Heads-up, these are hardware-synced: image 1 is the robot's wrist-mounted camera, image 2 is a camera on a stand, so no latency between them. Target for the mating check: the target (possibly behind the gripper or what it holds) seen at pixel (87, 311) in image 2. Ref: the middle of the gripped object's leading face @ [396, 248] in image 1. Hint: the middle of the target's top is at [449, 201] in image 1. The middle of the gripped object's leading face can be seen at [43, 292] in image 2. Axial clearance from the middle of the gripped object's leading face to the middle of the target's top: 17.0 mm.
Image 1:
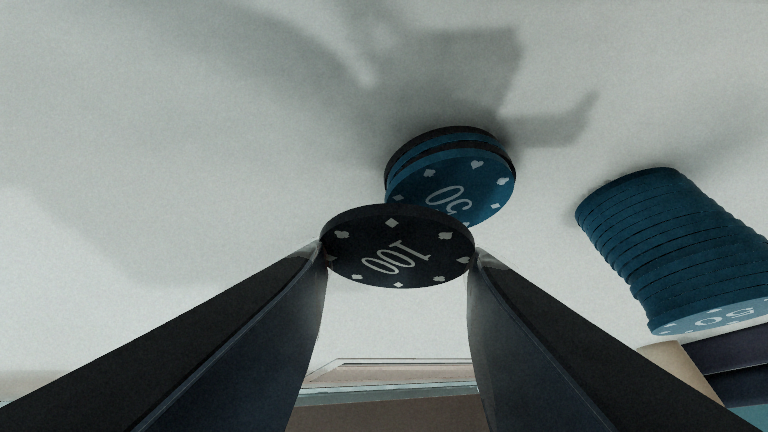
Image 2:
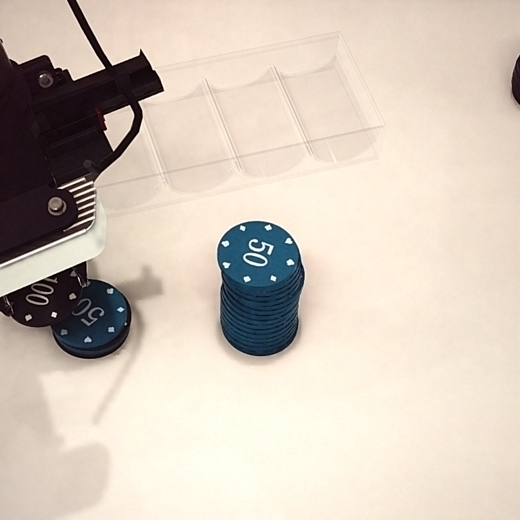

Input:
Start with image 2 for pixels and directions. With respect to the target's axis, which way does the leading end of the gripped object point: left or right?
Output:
right
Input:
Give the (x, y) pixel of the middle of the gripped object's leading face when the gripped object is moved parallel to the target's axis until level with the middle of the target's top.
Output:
[46, 311]
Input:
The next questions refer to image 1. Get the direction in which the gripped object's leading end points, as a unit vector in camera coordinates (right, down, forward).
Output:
[0.06, -0.83, 0.56]
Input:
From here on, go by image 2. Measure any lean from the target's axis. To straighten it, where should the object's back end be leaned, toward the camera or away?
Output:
It should be leaned away from the camera.
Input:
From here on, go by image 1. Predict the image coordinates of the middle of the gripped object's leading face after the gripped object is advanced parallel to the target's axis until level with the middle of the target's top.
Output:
[387, 194]
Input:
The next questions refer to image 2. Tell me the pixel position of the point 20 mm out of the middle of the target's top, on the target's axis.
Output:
[84, 288]
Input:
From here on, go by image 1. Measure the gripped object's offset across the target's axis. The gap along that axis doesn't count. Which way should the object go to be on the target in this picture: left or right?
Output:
right
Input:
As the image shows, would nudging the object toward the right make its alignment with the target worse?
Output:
No
